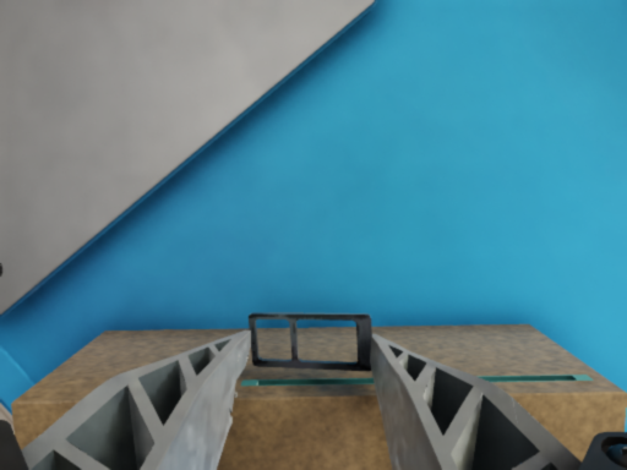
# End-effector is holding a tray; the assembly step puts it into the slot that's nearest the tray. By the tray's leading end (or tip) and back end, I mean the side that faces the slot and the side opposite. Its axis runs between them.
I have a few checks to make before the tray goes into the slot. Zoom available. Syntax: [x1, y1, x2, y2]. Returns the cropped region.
[180, 210, 440, 470]
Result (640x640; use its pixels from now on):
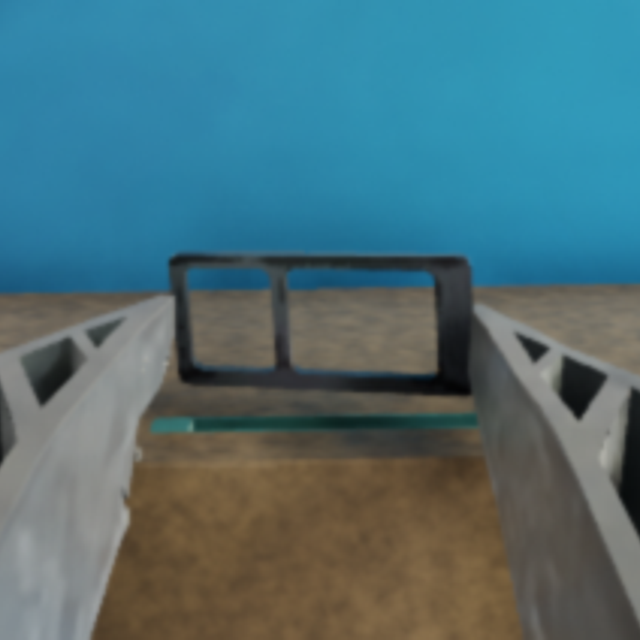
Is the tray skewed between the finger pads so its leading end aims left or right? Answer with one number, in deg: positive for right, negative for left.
2
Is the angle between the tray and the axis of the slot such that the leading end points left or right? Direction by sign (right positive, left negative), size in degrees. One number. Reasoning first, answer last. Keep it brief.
Leading end at [325, 388]
10 mm back along its center line: [324, 293]
If it were straight, that would be at [323, 294]
The difference has a component of 0.3 px right
At about 9.89 px/mm, that's 0.3 / 9.89 = 0.0 mm
Its back end leans asin(0.0 / 10) = 0° that way
Answer: 0
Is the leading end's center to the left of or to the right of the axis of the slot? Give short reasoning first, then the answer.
Leading end at [325, 388], slot at [346, 422]
Gap along the axis ≈ 3.9 mm
Pushed straight in, it lands at [326, 424]
Its miss has a component of 20.5 px left
Scale that way ≈ 9.71 px/mm
Offset = 20.5 / 9.71 = 2.1 mm
Answer: left
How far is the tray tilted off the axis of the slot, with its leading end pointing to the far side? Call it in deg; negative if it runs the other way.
-1
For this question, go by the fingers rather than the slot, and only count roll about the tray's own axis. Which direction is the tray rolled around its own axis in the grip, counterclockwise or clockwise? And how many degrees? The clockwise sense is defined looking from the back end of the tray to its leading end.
7° clockwise
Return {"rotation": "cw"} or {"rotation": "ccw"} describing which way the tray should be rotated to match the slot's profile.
{"rotation": "ccw"}
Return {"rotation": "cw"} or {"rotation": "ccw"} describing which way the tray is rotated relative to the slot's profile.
{"rotation": "cw"}
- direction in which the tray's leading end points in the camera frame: [0.01, 0.99, 0.12]
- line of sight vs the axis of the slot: 65°
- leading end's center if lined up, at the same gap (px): [346, 386]
